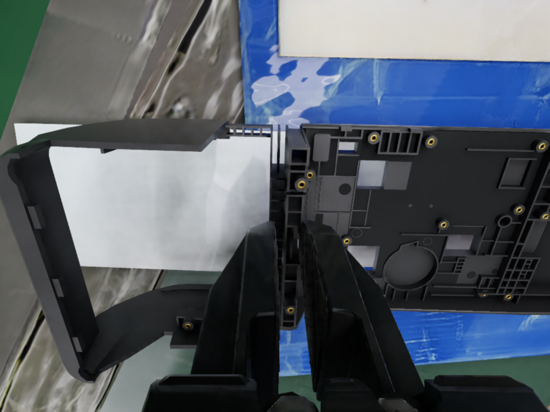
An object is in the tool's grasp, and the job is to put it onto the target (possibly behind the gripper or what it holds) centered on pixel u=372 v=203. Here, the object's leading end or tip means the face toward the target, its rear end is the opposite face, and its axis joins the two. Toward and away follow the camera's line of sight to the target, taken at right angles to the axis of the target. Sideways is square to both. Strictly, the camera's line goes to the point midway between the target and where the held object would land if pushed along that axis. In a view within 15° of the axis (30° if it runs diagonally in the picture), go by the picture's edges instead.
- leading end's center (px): (396,218)
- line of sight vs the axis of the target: 26°
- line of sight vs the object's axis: 34°
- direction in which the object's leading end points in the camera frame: [0.00, -0.42, 0.91]
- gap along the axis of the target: 25.0 mm
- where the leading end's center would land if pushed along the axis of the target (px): (372,205)
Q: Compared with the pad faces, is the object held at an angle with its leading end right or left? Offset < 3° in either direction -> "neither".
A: neither
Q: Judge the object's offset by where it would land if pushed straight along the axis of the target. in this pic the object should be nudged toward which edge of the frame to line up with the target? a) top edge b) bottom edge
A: a
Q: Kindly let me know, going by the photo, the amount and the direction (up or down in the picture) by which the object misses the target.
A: Down, 0.8 mm
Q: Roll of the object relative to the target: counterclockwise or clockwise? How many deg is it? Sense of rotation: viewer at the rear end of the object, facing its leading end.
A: 0°
